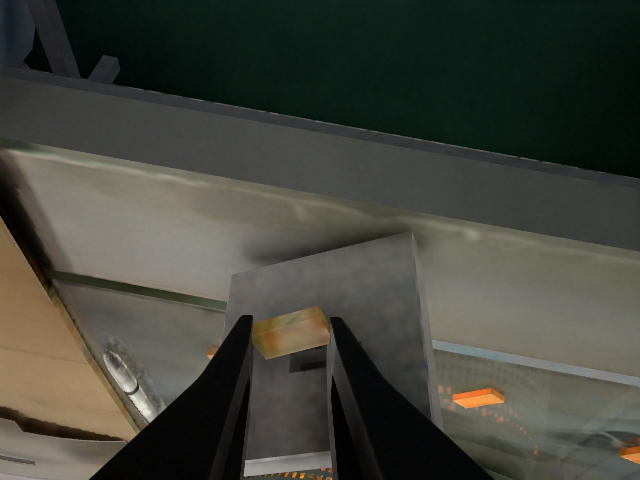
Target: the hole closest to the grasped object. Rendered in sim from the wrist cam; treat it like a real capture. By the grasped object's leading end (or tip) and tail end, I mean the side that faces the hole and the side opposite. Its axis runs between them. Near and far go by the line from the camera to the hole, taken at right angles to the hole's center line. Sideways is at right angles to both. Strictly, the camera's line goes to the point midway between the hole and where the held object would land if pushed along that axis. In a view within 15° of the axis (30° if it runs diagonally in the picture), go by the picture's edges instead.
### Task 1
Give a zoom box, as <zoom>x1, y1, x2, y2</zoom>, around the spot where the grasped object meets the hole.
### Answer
<zoom>270, 300, 410, 440</zoom>
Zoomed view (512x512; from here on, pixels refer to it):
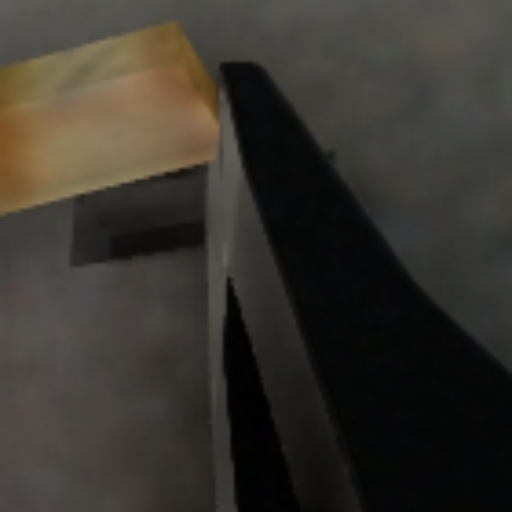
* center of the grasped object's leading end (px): [107, 166]
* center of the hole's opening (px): [200, 209]
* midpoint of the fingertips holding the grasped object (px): [76, 121]
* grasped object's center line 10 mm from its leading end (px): [55, 93]
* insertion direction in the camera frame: [0.39, 0.59, 0.71]
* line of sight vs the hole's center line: 34°
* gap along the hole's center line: 12.0 mm
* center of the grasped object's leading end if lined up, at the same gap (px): [137, 138]
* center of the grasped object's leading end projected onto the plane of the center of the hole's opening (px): [172, 236]
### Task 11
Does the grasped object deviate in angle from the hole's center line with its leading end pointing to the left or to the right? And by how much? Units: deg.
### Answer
left, 5°
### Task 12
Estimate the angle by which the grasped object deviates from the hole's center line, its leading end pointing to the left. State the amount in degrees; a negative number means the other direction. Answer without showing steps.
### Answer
+5
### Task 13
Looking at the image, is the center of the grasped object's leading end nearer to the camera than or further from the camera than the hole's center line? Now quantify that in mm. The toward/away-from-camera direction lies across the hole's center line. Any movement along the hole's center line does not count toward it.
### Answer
0.0 mm
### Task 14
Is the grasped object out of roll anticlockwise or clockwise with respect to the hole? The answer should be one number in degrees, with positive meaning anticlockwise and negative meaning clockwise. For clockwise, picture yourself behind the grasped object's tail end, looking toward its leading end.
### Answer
+7
